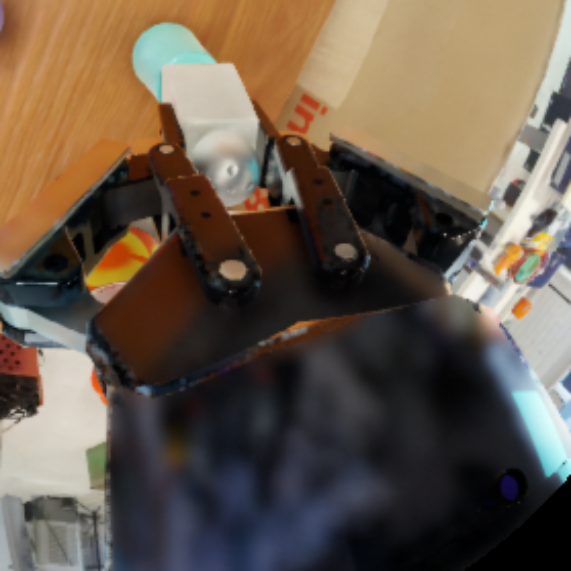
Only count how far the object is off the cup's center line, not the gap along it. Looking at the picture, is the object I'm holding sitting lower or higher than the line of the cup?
higher
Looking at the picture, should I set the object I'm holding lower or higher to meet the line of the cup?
lower
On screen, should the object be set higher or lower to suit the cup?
lower
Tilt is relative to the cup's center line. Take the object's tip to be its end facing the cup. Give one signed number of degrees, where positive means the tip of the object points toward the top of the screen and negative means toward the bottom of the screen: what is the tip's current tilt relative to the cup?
3
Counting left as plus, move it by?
-3.3 mm
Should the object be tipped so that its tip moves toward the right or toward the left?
Its tip should move toward the left.
